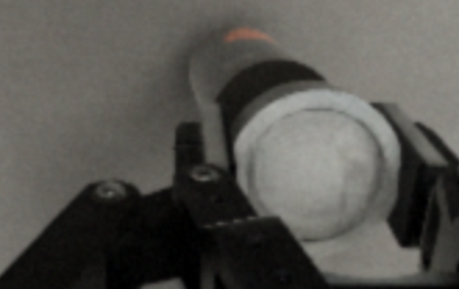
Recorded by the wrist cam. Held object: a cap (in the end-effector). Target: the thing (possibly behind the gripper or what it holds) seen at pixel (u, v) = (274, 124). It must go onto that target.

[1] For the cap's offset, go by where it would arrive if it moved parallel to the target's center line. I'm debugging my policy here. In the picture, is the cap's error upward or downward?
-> Upward

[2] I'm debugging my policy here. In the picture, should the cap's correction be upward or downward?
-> Downward
